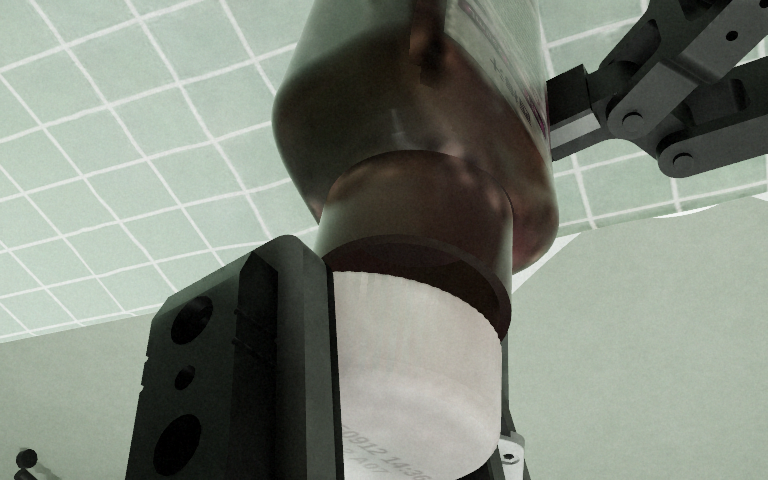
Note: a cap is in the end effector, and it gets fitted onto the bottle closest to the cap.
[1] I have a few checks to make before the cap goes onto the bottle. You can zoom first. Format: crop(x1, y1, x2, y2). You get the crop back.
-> crop(100, 30, 550, 480)
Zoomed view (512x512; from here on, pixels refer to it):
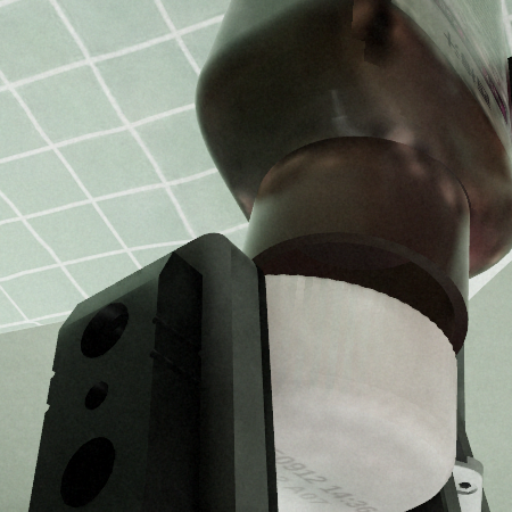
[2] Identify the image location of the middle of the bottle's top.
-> [346, 321]
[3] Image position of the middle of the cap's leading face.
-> [304, 359]
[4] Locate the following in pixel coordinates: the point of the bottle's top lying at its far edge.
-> [334, 392]
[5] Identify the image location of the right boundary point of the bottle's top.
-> [466, 338]
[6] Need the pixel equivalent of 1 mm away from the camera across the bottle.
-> 4.6
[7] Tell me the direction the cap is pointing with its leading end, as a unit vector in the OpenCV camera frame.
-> [0.09, -0.79, 0.60]
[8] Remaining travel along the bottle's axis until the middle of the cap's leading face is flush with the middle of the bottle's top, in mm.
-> 7.5 mm
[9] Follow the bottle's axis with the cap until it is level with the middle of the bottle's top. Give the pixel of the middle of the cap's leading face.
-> [311, 319]
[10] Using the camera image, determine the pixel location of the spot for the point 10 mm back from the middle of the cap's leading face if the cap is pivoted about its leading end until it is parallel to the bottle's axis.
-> [294, 420]
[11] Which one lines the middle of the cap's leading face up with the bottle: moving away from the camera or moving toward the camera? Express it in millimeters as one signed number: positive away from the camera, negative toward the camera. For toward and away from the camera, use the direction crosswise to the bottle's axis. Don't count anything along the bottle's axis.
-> -0.6
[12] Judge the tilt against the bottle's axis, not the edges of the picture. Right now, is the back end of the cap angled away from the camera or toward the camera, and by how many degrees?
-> Away from the camera, 9 degrees
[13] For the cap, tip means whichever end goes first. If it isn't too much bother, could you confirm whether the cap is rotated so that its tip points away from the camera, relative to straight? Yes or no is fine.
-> No
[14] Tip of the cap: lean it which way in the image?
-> Right
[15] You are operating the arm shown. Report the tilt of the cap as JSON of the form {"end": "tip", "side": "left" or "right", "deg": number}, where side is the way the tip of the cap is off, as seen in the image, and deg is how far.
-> {"end": "tip", "side": "left", "deg": 2}
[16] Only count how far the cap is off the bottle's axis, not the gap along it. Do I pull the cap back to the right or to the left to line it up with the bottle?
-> right
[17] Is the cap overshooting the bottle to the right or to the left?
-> left
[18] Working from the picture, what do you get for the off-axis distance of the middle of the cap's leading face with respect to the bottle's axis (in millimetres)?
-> 5.2
